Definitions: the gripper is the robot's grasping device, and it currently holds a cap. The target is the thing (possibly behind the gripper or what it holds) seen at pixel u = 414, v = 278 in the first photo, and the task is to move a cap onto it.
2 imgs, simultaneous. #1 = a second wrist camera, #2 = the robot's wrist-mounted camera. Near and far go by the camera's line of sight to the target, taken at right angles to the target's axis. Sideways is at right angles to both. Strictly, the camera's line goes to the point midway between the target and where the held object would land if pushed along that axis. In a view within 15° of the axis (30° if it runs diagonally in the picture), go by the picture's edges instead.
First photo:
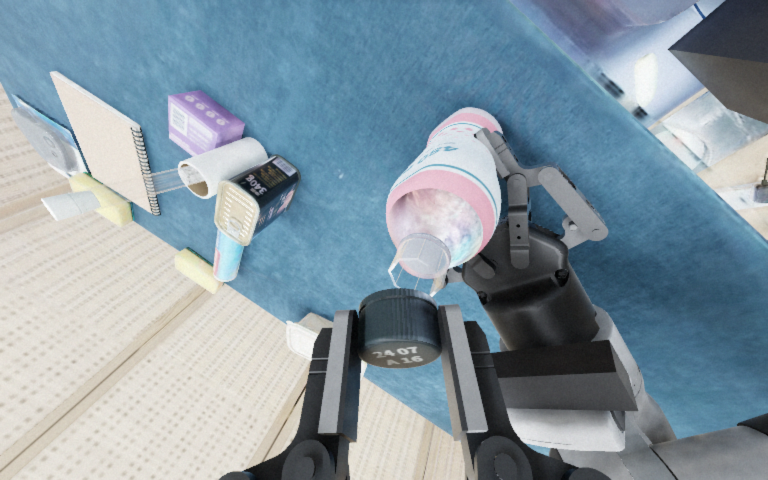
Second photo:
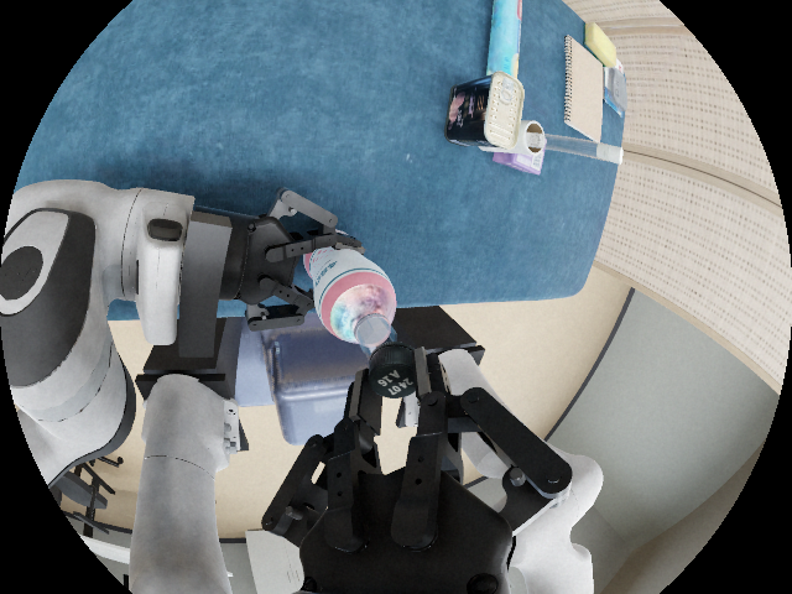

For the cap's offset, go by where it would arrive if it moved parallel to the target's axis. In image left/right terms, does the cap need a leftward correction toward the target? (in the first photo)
No
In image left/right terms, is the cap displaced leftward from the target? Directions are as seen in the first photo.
Yes
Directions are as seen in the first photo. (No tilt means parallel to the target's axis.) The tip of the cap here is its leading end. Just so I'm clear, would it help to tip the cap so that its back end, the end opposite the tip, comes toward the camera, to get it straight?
Yes
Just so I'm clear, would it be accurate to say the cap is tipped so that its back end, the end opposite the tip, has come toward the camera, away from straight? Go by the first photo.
No
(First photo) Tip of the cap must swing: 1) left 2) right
2
